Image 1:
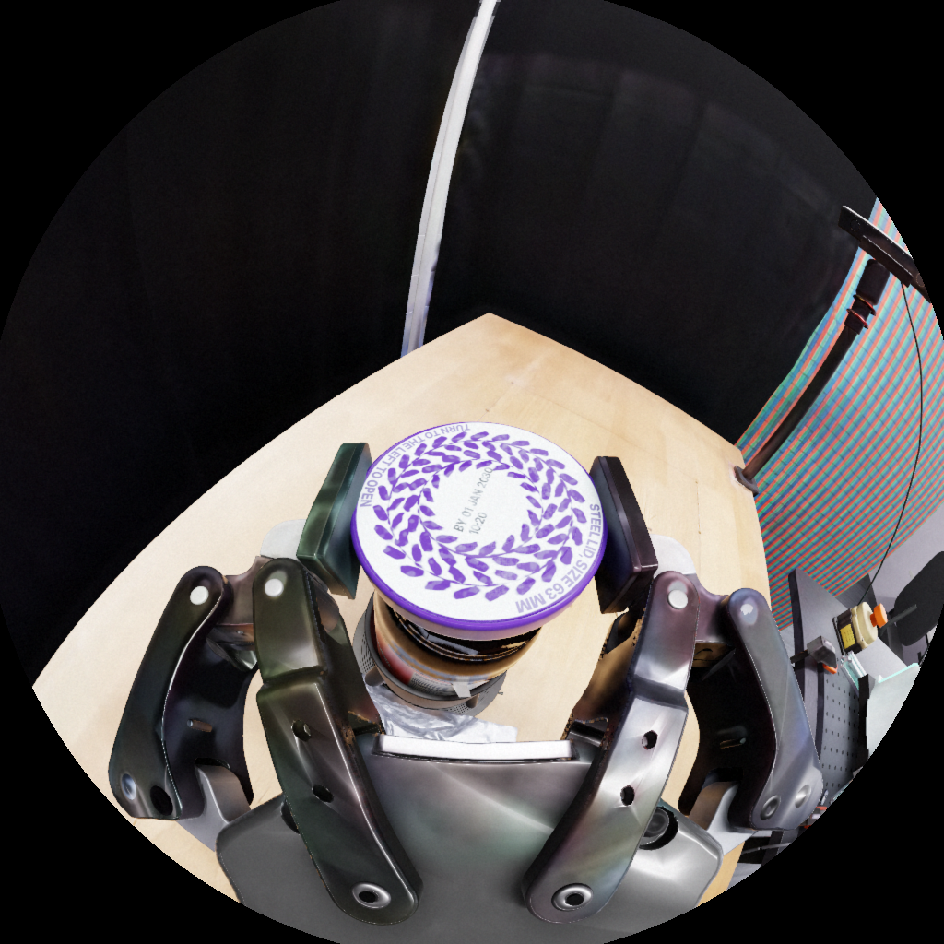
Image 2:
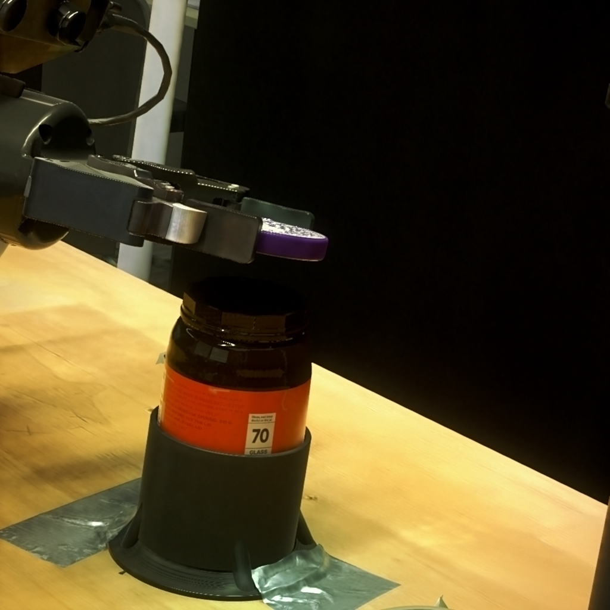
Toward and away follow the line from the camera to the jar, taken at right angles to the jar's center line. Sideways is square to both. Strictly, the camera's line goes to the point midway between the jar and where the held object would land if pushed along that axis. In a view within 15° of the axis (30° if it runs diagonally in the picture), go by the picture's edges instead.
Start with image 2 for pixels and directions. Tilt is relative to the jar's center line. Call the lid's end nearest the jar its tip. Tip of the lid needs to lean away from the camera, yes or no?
Yes

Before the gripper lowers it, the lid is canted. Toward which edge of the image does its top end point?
Right

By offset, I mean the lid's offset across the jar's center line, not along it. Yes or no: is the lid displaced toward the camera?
No

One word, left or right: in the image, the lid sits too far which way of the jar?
right

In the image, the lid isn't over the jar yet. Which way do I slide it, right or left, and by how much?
Left, 1.5 mm
